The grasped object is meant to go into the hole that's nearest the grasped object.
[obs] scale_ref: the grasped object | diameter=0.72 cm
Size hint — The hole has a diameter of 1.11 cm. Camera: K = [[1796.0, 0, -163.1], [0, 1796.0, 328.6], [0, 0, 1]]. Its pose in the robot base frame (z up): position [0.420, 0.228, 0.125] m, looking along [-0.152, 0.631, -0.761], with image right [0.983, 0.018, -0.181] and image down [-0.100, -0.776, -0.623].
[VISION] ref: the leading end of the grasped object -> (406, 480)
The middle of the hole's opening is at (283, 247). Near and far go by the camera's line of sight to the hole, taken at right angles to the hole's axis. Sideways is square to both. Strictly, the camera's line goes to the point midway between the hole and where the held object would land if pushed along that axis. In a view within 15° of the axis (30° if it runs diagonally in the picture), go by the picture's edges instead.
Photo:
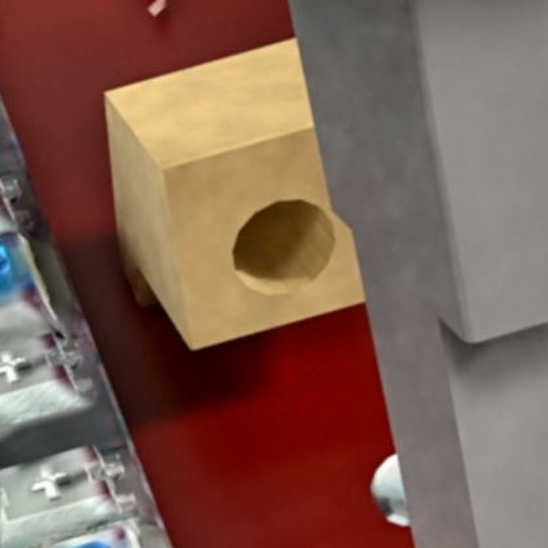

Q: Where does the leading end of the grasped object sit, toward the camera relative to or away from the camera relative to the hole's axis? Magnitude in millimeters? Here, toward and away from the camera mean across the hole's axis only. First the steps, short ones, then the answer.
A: Leading end at (406, 480), hole at (283, 247)
Gap along the axis ≈ 31.7 mm
Pushed straight in, it lands at (287, 321)
Its miss has a component of 61.2 px away from the camera
Scale that way ≈ 7.91 px/mm
Offset = 61.2 / 7.91 = 7.7 mm
Answer: Away, 7.7 mm
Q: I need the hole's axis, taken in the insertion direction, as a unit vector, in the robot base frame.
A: [-0.21, 0.91, -0.35]
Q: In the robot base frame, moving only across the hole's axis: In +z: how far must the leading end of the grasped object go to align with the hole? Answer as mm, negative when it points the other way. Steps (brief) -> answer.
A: Move right ≈ 4.4 mm, along [0.85, 0.35, 0.39]
Move away from the camera ≈ -7.7 mm, along [0.48, -0.22, -0.85]
z: 4.4 × 0.39 + -7.7 × -0.85 = 8.3 mm
Answer: 8.3
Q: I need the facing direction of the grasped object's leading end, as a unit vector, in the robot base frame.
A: [-0.20, 0.90, -0.40]
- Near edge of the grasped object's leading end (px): (386, 455)
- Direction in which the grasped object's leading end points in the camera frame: [-0.11, -0.43, 0.90]
